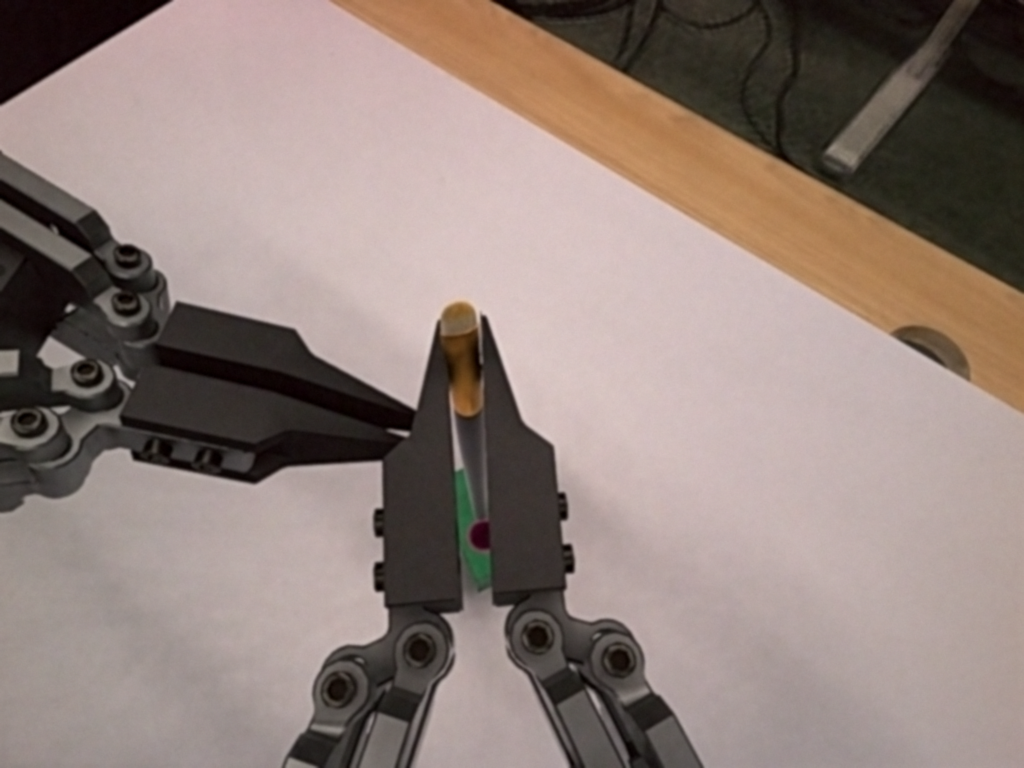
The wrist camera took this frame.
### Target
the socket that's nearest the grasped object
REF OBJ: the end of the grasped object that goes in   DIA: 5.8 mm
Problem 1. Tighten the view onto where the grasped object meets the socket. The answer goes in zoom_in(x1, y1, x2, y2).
zoom_in(420, 470, 520, 570)
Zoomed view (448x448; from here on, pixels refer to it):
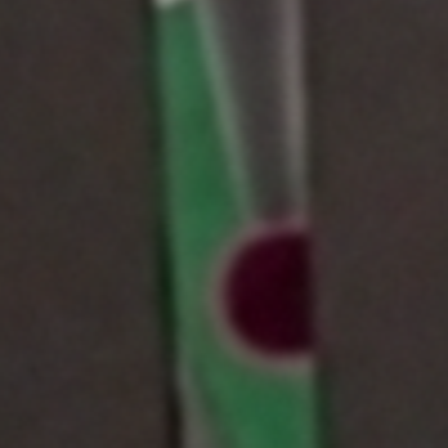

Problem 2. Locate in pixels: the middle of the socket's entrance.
(285, 293)

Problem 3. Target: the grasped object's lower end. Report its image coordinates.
(271, 199)

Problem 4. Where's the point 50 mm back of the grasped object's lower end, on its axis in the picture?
(252, 24)

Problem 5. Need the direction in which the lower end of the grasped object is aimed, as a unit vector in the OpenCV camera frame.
[-0.02, 0.43, 0.90]

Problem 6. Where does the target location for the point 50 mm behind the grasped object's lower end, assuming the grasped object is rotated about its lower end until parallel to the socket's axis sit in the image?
(258, 20)

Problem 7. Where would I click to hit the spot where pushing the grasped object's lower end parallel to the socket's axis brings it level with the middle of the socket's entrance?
(276, 260)

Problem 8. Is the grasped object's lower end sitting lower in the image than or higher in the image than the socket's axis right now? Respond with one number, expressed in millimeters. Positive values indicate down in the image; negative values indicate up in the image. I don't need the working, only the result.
-3.1

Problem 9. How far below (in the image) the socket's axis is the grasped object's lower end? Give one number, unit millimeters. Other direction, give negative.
-3.1

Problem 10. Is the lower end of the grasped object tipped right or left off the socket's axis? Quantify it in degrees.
Right, 1°

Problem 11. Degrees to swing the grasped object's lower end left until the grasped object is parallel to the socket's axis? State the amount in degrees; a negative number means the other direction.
+1

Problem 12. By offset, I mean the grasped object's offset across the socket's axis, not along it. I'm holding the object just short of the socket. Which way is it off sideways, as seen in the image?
Left.

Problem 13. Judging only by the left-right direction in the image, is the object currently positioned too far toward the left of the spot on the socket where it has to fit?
Yes
